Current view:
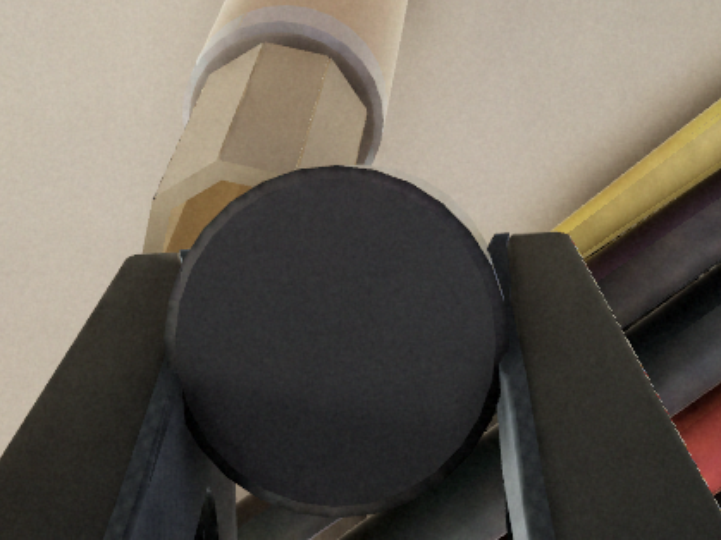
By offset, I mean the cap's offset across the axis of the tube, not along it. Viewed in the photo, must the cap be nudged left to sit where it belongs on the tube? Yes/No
Yes
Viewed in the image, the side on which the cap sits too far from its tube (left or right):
Right
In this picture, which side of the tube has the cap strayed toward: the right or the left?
It has strayed toward the right.
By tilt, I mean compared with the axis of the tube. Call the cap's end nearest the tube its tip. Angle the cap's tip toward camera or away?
toward
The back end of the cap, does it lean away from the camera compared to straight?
No
